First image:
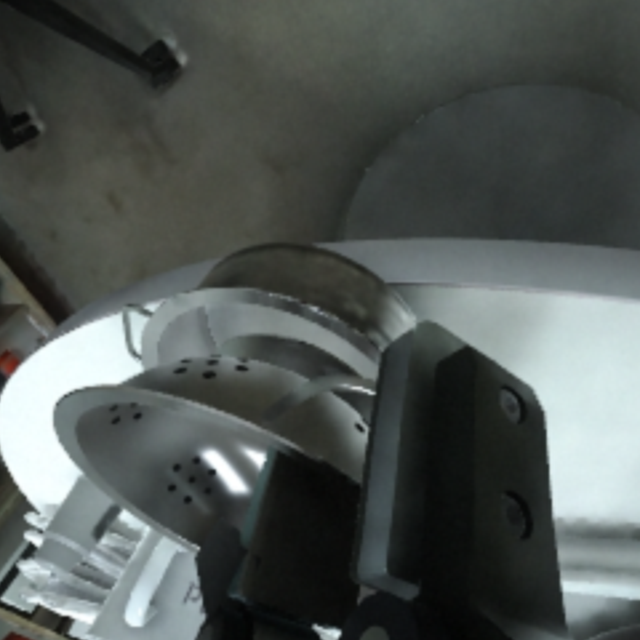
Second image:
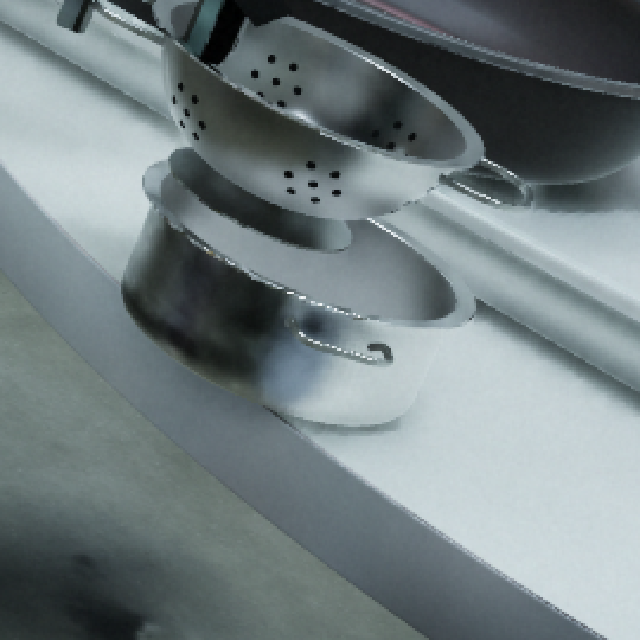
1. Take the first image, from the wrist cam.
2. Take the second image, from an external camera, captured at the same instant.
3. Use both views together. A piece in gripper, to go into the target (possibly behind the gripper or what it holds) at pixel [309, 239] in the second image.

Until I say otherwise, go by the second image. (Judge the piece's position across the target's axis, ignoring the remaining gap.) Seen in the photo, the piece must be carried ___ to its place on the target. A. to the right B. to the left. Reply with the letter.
A
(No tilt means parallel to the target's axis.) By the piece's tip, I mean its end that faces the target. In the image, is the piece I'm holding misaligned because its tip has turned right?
No
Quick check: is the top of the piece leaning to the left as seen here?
No.
